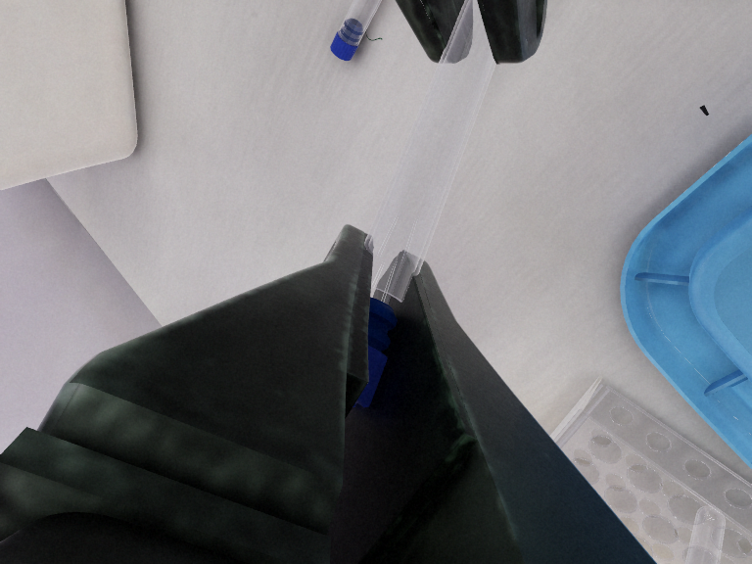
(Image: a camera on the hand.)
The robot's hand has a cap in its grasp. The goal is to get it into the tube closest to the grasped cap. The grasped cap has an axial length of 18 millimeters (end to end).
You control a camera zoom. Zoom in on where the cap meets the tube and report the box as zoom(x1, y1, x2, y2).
zoom(300, 250, 420, 370)
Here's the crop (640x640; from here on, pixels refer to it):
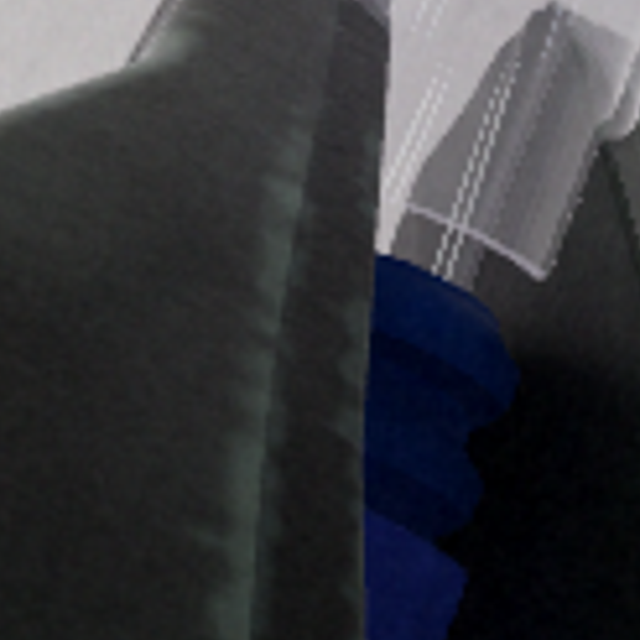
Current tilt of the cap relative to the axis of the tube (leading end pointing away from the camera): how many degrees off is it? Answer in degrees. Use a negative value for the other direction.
6
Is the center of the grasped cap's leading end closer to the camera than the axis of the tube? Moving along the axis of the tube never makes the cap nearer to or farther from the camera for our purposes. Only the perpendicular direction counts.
Yes
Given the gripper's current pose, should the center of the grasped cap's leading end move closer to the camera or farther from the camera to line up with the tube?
Farther
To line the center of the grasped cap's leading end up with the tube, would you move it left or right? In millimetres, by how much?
0.3 mm left
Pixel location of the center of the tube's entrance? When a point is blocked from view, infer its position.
(409, 247)
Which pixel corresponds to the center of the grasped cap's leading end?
(397, 296)
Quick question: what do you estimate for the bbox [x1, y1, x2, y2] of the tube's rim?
[273, 183, 546, 307]
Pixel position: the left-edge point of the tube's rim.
(272, 193)
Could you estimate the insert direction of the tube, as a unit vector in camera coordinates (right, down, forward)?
[0.35, -0.90, 0.26]
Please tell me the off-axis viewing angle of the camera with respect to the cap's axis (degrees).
72
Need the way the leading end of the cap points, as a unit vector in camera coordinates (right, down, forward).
[0.34, -0.87, 0.35]
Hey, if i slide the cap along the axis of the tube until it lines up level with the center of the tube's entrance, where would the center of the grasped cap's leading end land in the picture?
(420, 239)
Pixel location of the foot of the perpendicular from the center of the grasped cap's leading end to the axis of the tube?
(387, 303)
